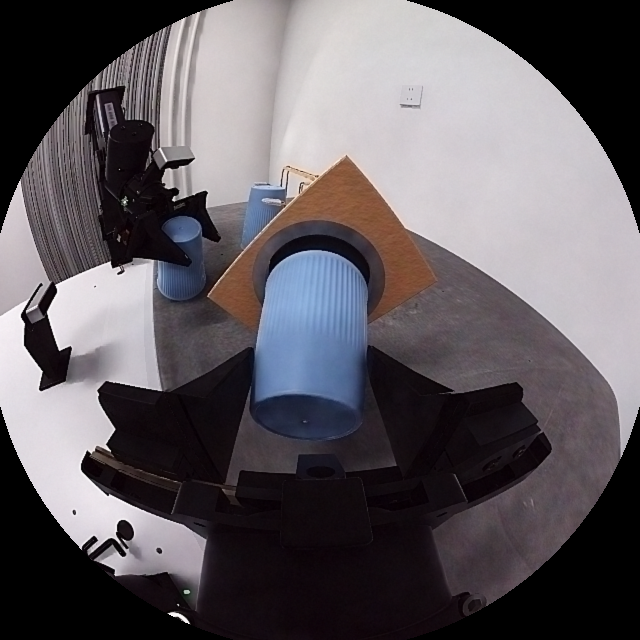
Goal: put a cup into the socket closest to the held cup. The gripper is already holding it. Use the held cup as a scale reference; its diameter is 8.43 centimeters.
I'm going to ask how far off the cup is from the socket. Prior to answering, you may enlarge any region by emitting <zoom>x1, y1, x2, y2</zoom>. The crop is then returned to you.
<zoom>200, 100, 530, 430</zoom>
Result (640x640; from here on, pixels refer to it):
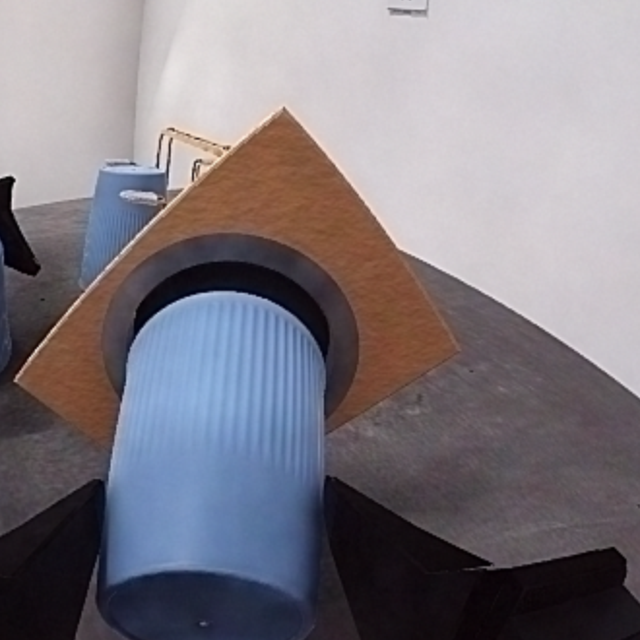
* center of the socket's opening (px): [229, 360]
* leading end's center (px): [225, 382]
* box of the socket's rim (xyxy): [126, 261, 333, 437]
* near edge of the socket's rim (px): [237, 261]
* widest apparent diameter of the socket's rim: 208 px
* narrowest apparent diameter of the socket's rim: 176 px
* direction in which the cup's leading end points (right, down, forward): [0.04, -0.64, 0.76]
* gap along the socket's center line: 3.2 mm
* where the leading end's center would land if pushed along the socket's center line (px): [225, 378]

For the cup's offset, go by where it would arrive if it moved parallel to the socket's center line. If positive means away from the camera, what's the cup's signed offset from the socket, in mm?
+9.4 mm

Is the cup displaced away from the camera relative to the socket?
Yes
